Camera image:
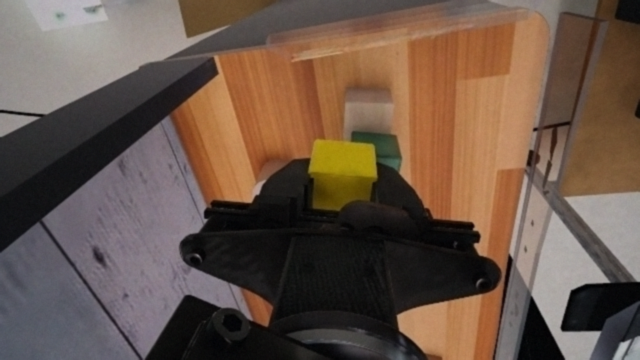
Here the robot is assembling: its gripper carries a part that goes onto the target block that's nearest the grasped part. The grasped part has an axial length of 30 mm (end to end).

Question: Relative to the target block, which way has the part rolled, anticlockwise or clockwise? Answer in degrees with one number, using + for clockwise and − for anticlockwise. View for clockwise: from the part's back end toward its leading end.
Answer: 0
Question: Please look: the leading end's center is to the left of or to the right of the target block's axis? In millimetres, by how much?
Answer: Left, 16.2 mm
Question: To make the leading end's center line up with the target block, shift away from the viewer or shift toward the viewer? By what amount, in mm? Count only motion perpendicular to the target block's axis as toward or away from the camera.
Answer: Away, 16.9 mm
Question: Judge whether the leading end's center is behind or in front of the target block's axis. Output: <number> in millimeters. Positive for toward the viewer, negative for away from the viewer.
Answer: 16.9
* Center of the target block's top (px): (373, 177)
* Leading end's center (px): (342, 165)
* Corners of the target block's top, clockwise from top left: (350, 153), (403, 157), (394, 200), (345, 196)
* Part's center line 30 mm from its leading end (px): (340, 201)
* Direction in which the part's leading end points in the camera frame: [0.08, -0.55, 0.83]
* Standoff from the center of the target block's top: 15.3 mm
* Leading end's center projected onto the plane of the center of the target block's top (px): (343, 151)
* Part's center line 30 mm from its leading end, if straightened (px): (339, 200)
